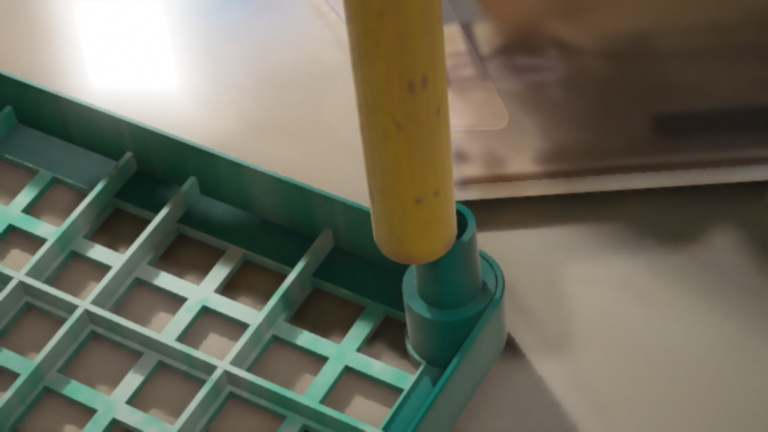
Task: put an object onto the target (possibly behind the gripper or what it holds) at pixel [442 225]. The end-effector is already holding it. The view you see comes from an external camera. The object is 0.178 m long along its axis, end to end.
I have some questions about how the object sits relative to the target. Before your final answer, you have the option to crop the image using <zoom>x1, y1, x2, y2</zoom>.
<zoom>300, 40, 570, 310</zoom>
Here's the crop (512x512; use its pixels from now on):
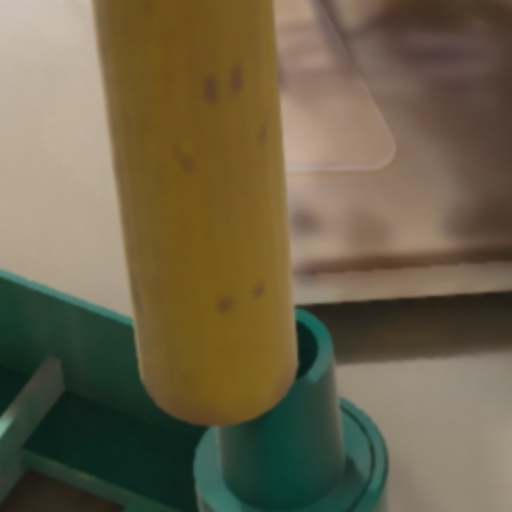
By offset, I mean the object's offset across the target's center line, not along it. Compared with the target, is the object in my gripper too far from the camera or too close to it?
It's too close to the camera.
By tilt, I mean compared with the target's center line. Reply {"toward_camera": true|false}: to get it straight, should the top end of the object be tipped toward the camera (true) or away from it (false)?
{"toward_camera": false}
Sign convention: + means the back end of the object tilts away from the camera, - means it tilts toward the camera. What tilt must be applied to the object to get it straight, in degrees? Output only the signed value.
+3.6
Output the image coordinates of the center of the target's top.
[270, 350]
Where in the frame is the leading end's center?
[218, 362]
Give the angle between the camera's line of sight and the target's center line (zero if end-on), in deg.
41.6 degrees
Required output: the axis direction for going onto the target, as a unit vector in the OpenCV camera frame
[0.09, 0.66, 0.74]
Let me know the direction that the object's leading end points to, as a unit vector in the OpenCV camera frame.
[0.08, 0.62, 0.78]
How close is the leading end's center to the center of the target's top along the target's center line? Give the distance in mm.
3.1 mm
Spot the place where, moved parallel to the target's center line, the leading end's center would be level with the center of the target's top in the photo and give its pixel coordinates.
[220, 379]
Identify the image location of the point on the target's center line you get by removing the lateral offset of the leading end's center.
[268, 334]
